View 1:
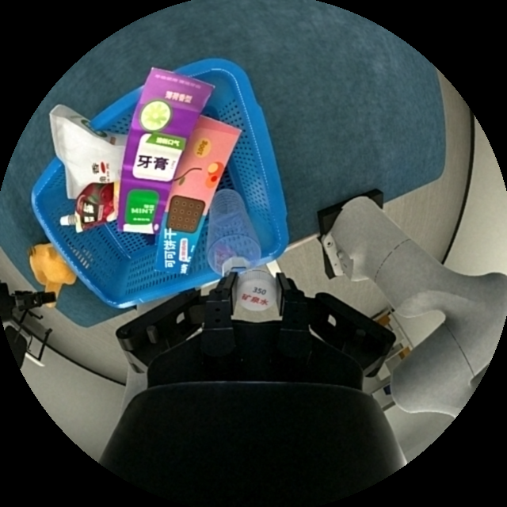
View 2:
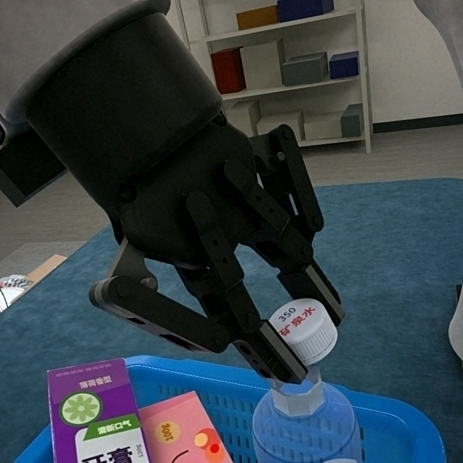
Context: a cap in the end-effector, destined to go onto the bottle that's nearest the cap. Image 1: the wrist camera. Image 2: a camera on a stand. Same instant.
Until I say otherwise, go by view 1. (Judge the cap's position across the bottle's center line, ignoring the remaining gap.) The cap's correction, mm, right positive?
-14.7 mm
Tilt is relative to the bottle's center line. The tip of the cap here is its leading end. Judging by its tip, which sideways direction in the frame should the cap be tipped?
Left
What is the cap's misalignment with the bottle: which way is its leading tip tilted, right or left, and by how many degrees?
Right, 10 degrees
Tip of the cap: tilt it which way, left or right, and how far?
10° to the left
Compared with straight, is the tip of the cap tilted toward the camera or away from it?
The tip is tilted 13° away from the camera.
